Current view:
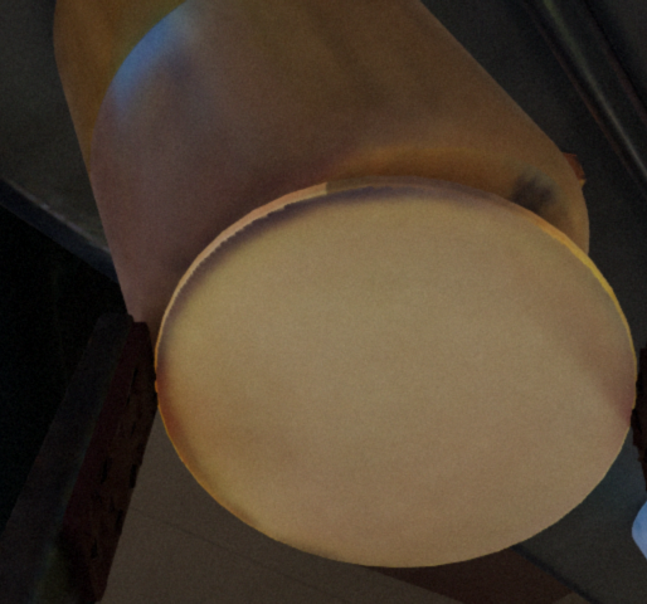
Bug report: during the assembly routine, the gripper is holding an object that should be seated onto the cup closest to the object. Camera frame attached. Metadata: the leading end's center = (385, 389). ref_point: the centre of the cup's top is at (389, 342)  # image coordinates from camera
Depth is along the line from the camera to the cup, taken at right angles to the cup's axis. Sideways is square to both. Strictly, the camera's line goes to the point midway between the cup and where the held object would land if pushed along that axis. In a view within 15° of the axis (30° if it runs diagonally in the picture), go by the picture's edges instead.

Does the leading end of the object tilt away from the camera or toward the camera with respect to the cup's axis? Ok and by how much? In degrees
away, 20.8°

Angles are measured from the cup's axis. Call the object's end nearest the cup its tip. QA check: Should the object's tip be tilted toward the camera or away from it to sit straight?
The tip should be tilted 20.8° toward the camera.

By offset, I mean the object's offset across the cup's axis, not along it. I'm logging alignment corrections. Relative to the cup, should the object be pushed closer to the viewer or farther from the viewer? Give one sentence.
It should be pushed farther from the viewer.

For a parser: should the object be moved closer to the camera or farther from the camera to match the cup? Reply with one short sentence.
It should be moved farther from the camera.

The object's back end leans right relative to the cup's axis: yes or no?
no

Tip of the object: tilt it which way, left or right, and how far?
16.4° to the left
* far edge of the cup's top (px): (442, 443)
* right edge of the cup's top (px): (579, 241)
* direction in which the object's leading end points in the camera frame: [0.15, -0.52, 0.84]
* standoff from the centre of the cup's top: 17.8 mm
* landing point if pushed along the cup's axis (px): (345, 313)
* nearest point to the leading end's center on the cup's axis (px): (430, 416)
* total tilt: 26.3°
